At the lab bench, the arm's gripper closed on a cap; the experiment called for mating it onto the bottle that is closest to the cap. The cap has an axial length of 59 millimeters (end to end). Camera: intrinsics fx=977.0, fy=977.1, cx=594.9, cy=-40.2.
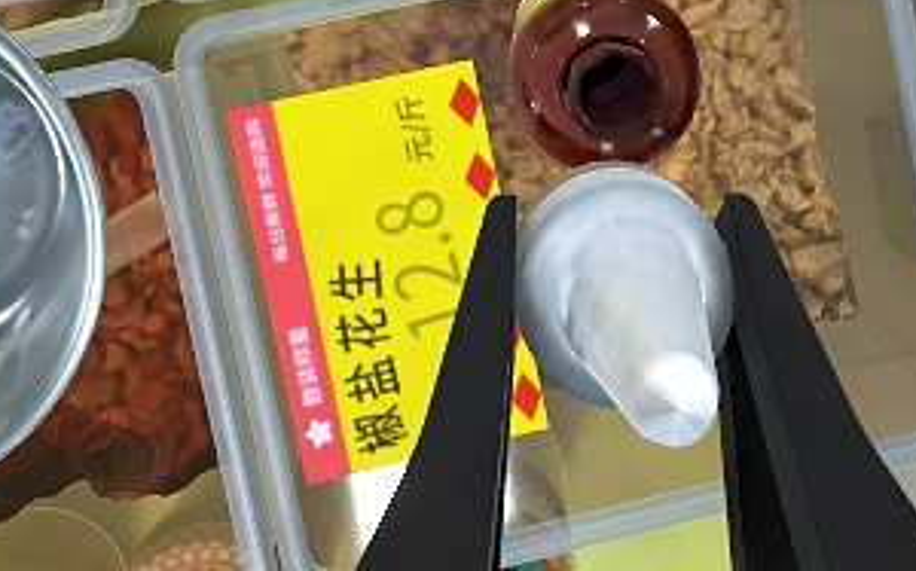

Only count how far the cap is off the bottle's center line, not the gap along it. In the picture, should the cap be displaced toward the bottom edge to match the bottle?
No
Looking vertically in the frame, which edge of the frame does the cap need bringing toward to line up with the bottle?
The top edge
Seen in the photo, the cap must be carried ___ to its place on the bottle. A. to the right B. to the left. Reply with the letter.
A
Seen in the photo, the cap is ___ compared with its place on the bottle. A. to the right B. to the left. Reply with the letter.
B
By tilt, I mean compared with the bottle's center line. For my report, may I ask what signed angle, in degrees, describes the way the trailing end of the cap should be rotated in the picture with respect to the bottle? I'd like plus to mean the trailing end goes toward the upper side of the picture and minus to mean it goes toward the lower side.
-7°
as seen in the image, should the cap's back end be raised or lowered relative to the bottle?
it should be lowered.
